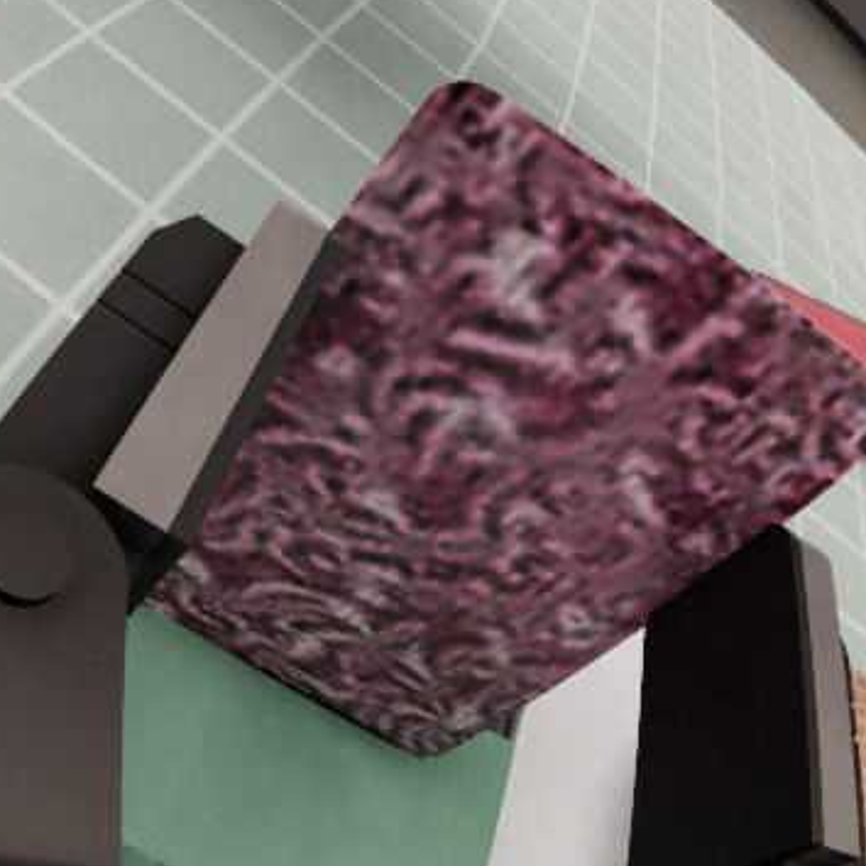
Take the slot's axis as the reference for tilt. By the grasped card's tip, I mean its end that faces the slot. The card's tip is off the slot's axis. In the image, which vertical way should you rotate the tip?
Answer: Up
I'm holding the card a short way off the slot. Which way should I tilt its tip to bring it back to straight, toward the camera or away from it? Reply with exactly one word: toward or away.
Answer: away
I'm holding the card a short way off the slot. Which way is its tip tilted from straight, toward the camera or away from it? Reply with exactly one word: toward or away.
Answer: toward
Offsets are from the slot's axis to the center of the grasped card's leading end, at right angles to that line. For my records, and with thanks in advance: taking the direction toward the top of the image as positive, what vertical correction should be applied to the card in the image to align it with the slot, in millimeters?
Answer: +4 mm
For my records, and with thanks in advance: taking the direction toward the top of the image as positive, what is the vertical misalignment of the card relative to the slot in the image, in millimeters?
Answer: -4 mm
